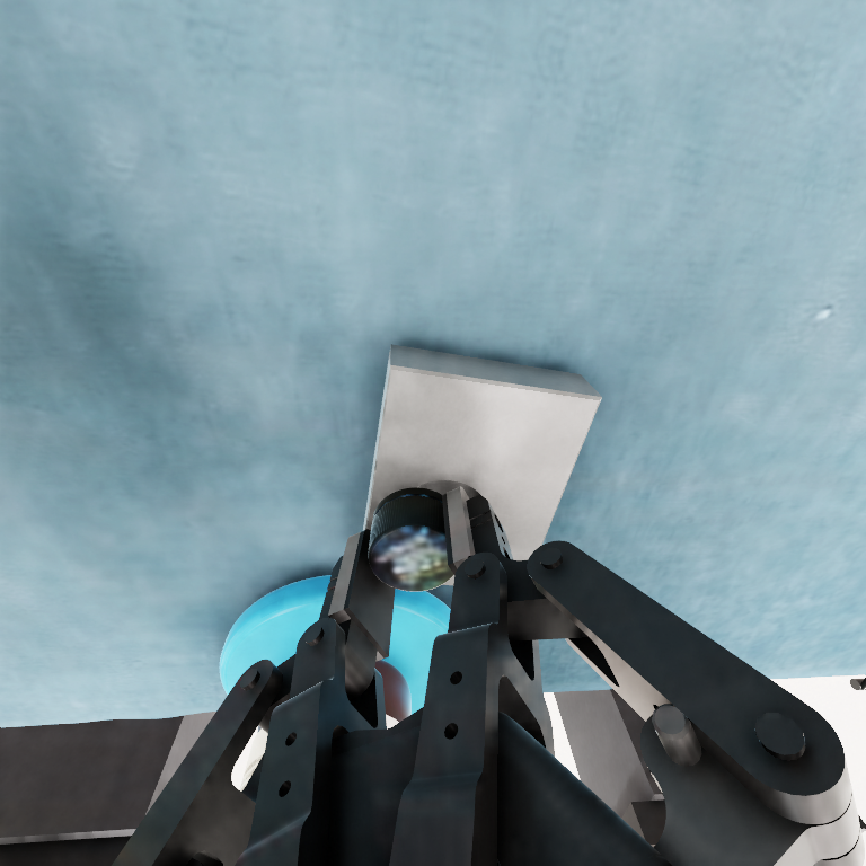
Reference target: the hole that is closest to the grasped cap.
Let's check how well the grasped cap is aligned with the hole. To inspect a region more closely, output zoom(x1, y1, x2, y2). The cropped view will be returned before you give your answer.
zoom(260, 370, 530, 640)
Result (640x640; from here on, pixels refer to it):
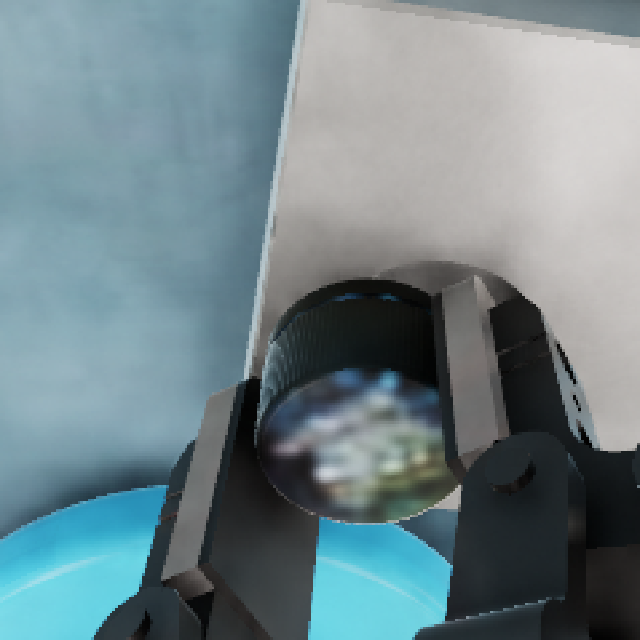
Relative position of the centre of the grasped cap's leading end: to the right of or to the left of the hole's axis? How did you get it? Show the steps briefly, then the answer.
Leading end at (368, 358), hole at (433, 350)
Gap along the axis ≈ 0.5 mm
Pushed straight in, it lands at (368, 356)
Its miss has a component of 65.3 px left
Scale that way ≈ 6.71 px/mm
Offset = 65.3 / 6.71 = 9.7 mm
Answer: left
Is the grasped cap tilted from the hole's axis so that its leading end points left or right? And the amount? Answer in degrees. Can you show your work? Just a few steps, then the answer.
Leading end at (368, 358)
10 mm back along its center line: (370, 405)
If it were straight, that would be at (371, 405)
The difference has a component of 0.9 px left
At about 7.13 px/mm, that's 0.9 / 7.13 = 0.1 mm
Its tail end leans asin(0.1 / 10) = 1° that way, so its leading end points right
Answer: right, 1 degree
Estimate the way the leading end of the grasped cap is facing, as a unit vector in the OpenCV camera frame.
[-0.06, -0.49, 0.87]
